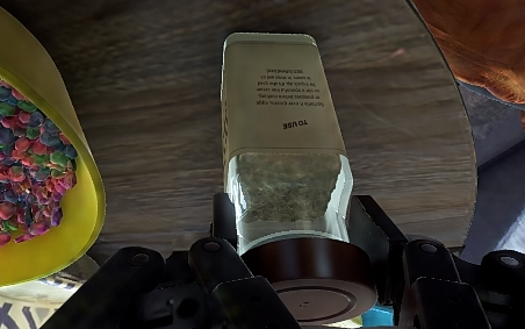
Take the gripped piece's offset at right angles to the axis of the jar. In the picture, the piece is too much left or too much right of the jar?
Too much right
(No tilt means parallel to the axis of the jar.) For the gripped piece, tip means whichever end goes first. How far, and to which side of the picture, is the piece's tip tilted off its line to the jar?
2° to the right
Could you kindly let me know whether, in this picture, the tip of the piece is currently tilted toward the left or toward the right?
The tip is tilted toward the right.
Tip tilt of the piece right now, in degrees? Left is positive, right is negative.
-2°
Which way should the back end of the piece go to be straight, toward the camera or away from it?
Toward the camera, by 4°.
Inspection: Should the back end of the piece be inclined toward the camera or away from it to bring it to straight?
The back end should be inclined 4° toward the camera.
